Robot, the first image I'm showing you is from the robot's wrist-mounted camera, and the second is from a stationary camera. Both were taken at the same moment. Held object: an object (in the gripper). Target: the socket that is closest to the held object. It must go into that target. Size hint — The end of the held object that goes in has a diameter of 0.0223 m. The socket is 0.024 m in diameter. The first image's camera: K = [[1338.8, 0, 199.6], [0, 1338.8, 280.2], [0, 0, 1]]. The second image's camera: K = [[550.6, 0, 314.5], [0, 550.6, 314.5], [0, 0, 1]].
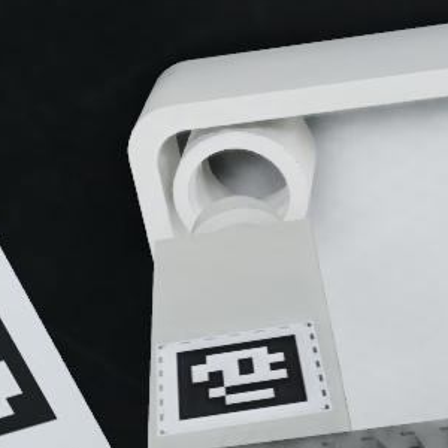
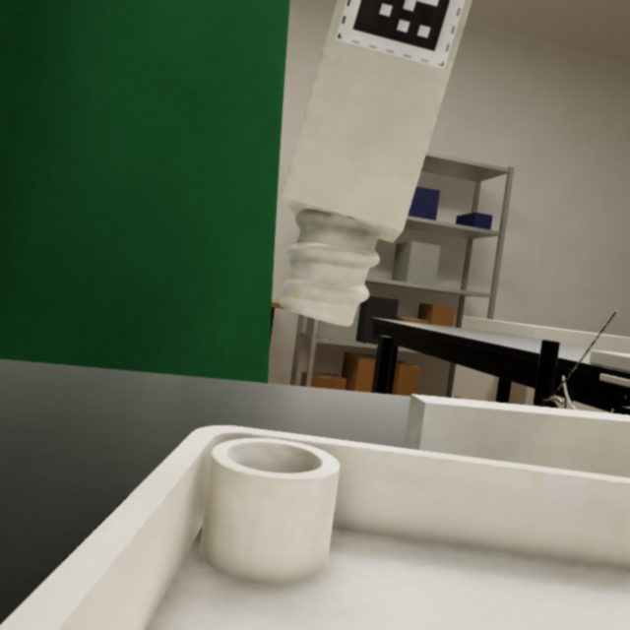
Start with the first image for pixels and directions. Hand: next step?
Tilt the object's rear end 9 degrees left and 3 degrees away from the camera, pivoting on its leading end. Move the object 2.2 mm left and 8.7 mm away from the camera. Then push it straight in.
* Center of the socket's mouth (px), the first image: (238, 195)
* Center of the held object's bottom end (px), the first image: (237, 236)
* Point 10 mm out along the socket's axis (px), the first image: (233, 214)
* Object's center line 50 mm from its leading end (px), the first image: (248, 362)
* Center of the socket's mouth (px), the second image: (274, 456)
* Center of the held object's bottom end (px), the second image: (314, 316)
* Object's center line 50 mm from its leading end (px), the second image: (368, 132)
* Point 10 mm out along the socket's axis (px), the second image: (279, 417)
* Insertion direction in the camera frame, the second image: [-0.13, 0.99, 0.04]
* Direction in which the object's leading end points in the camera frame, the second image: [-0.28, 0.96, 0.06]
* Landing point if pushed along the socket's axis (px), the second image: (297, 451)
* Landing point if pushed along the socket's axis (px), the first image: (256, 165)
